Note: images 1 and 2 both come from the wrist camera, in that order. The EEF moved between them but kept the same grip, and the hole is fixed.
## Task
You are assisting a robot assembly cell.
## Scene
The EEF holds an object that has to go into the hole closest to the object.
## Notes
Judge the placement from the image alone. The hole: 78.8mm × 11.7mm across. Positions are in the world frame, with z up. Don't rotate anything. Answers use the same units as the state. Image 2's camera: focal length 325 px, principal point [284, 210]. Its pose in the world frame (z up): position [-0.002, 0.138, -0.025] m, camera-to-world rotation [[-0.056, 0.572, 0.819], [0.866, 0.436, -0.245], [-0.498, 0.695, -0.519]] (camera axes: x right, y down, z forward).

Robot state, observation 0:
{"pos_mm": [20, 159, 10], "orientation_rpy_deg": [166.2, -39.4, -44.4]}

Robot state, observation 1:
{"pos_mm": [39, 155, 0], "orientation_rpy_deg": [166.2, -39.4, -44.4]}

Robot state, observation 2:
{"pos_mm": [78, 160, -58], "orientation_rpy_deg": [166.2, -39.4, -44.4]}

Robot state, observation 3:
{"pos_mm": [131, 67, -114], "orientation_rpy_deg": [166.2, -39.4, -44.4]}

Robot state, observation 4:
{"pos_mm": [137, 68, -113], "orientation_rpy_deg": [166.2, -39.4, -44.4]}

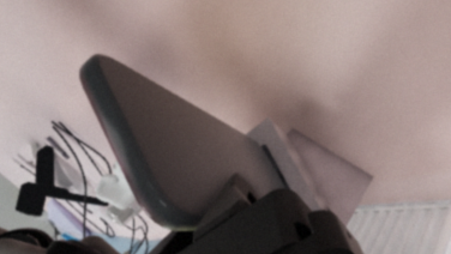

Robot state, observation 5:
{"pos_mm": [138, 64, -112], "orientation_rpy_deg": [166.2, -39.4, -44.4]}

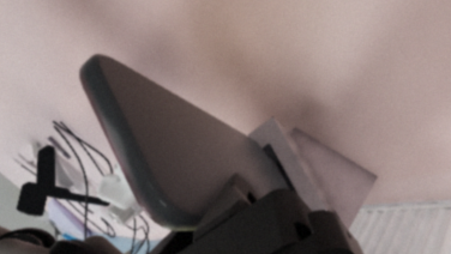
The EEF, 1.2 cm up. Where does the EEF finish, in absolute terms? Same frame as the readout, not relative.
[138, 64, -100]
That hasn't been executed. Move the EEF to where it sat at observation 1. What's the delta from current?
[-99, 91, 112]
